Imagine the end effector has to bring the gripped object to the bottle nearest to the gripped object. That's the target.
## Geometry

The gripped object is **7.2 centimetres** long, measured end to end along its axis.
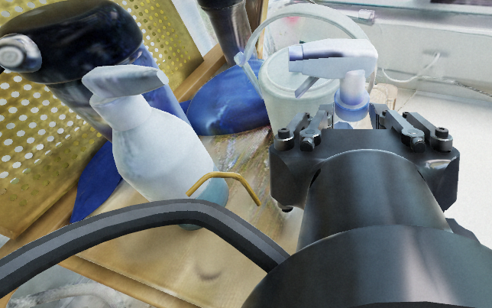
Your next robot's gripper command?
Shift the gripped object 9.3 mm to the left and 1.4 mm toward the viewer. Then push it straight on.
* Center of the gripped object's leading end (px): (351, 108)
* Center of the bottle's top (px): (341, 130)
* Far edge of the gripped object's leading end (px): (351, 95)
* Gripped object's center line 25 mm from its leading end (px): (352, 89)
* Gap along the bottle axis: 32.1 mm
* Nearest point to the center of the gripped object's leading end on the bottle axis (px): (341, 109)
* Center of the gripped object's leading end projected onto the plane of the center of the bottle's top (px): (350, 129)
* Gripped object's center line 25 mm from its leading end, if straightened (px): (351, 88)
